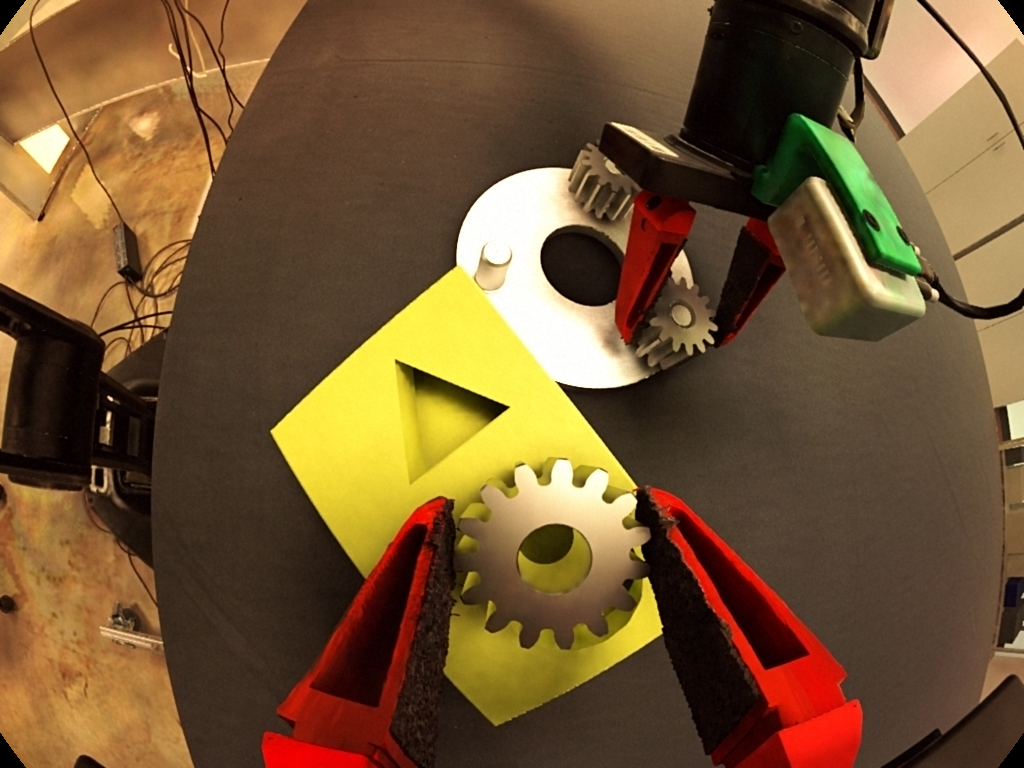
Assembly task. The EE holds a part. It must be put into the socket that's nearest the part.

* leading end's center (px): [545, 536]
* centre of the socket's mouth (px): [568, 587]
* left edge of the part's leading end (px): [463, 531]
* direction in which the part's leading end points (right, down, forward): [0.00, 0.16, 0.99]
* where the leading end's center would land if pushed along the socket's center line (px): [546, 529]
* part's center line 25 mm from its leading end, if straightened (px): [538, 569]
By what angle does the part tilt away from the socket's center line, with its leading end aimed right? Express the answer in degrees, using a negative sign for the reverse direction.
-7
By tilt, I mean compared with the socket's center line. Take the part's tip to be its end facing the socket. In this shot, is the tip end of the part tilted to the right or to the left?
It's tilted to the left.
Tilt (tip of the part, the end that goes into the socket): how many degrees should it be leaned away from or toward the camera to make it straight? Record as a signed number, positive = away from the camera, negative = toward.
-5°
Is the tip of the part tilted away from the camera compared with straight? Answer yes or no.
yes
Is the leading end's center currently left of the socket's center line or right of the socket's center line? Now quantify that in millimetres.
left, 7 mm
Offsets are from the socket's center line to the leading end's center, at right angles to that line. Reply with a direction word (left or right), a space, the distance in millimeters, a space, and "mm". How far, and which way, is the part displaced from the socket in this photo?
left 7 mm
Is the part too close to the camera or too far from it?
Too close
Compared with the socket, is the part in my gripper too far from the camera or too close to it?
It's too close to the camera.
